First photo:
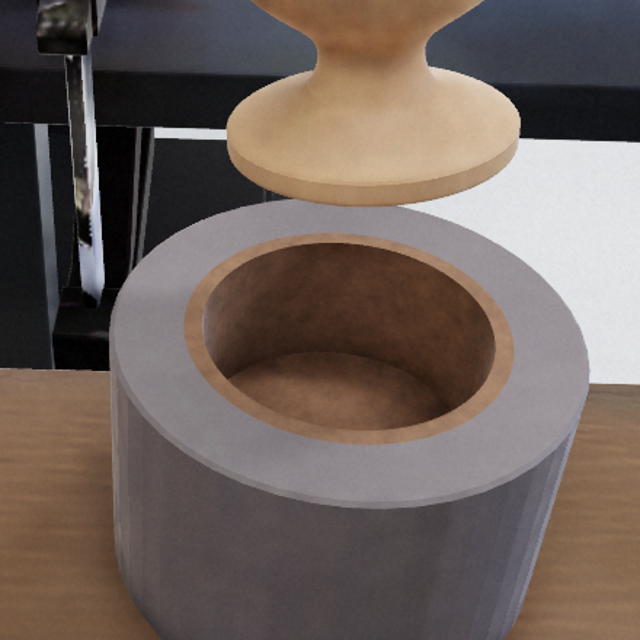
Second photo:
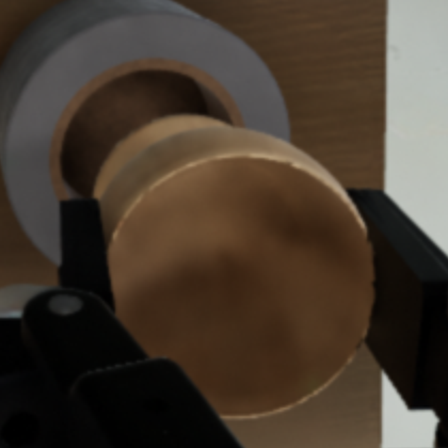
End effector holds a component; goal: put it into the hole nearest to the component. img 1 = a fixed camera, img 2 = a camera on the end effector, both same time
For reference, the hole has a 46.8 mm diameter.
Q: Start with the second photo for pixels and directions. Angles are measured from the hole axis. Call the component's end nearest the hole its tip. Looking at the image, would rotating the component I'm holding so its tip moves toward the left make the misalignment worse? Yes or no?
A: No
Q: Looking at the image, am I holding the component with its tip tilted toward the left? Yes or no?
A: No
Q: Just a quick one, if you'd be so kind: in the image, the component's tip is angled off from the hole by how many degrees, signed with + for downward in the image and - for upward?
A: +7°
